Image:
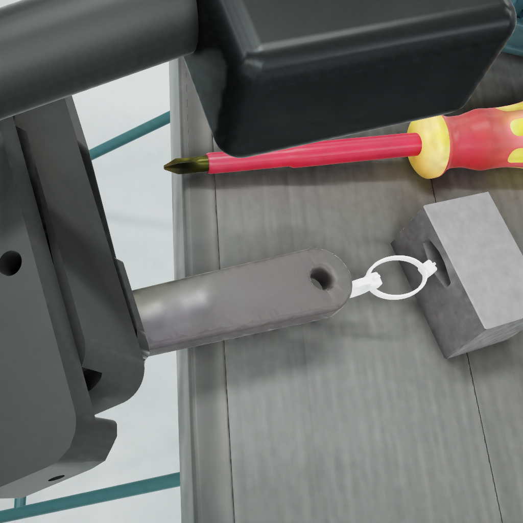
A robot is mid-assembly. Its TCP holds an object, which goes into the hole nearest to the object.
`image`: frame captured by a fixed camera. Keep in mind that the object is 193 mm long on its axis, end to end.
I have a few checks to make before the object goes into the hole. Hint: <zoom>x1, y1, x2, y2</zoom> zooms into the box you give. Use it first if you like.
<zoom>290, 180, 490, 380</zoom>
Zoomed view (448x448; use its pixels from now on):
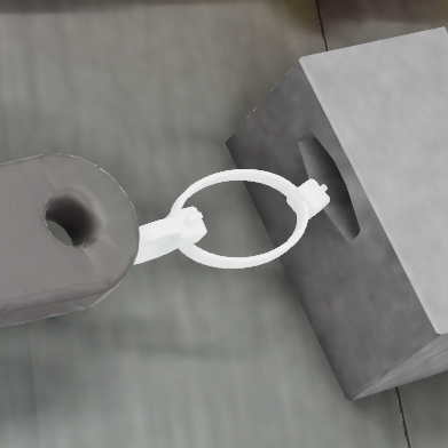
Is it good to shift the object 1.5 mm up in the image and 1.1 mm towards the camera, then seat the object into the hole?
No. Swing the object's back end 2 degrees away from the camera, pivoting on its leading end. Then make that move, and push it straight in.
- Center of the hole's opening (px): (328, 185)
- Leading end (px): (326, 196)
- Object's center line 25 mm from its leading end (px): (192, 228)
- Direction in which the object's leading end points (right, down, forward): [0.88, -0.19, 0.44]
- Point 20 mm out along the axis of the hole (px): (219, 213)
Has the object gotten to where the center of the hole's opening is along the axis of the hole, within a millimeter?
Yes
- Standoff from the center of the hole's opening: 0.1 mm
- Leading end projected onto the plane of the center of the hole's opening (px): (327, 196)
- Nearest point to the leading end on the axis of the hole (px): (328, 185)
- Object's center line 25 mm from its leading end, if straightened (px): (189, 231)
